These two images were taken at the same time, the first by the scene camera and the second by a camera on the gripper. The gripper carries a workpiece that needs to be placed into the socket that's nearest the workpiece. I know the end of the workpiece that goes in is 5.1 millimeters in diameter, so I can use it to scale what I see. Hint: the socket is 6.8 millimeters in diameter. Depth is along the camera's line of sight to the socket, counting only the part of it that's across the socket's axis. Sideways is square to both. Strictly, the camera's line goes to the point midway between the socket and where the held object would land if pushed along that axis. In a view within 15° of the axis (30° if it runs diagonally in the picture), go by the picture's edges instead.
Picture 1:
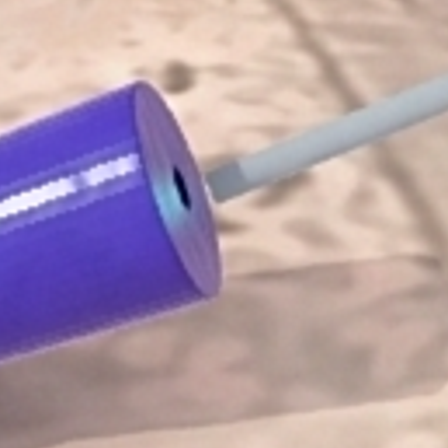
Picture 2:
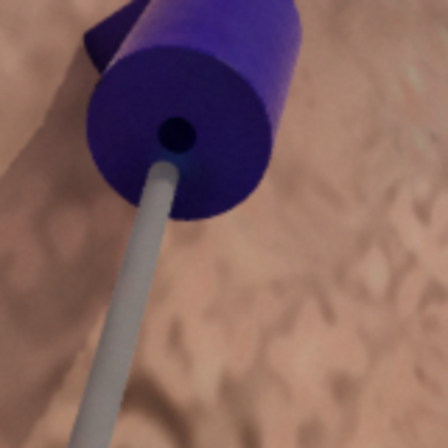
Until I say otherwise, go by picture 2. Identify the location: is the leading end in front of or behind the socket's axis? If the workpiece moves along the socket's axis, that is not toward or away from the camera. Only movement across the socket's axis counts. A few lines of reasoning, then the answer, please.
Picture 2: leading end at [164, 173], socket at [177, 135]
Picture 1: leading end at [210, 189], socket at [181, 188]
Let g be the gap along the axis, d the offset away from picture 2's camera, and s the offset to the right in picture 2
s ≈ 0.7 mm
In picture 2 it looks 6.9 mm out along the axis: 0.46 g + 0.89 d = 6.9
In picture 1 it looks 4.1 mm out along the axis: 0.98 g + 0.21 d + 0.08 s = 4.1
Solving: g = 2.8 mm, d = 6.3 mm
Answer: behind

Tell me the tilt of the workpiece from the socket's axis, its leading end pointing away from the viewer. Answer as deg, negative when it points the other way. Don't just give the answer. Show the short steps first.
Leading end at [164, 173]
50 mm back along its center line: [108, 373]
If it were straight, that would be at [88, 342]
The difference has a component of 20.6 px away from the viewer
At about 6.26 px/mm, that's 20.6 / 6.26 = 3.3 mm
Its rear end leans asin(3.3 / 50) = 4° that way, so its leading end points toward the viewer
Answer: -4
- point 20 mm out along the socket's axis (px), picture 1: [311, 143]
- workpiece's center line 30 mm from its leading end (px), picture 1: [395, 114]
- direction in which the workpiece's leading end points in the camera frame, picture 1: [-0.88, 0.36, 0.33]
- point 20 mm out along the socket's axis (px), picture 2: [152, 189]
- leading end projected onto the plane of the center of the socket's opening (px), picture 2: [167, 166]
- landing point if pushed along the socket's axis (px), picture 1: [193, 195]
